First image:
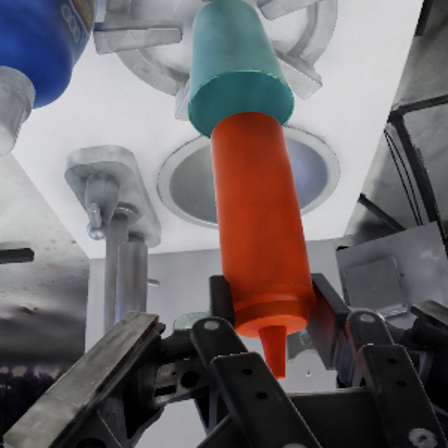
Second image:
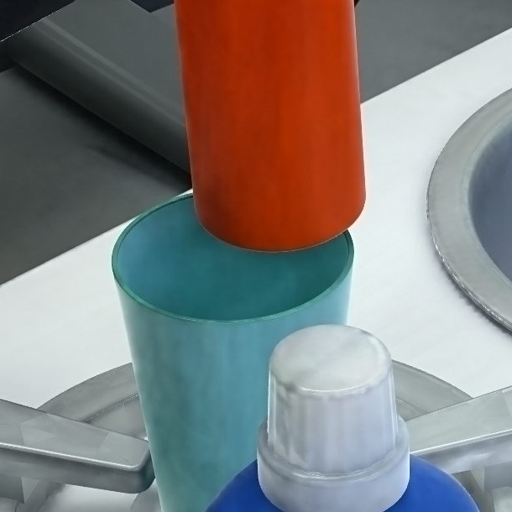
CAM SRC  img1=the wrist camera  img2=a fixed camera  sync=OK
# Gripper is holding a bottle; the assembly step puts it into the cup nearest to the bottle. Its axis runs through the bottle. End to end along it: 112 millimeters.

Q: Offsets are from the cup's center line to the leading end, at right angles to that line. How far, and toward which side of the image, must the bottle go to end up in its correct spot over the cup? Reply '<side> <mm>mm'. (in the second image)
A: left 10mm
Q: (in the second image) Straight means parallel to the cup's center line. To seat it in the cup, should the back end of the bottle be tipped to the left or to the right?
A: right
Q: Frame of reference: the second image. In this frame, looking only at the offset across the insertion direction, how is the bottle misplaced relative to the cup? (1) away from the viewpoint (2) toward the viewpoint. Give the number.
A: 1
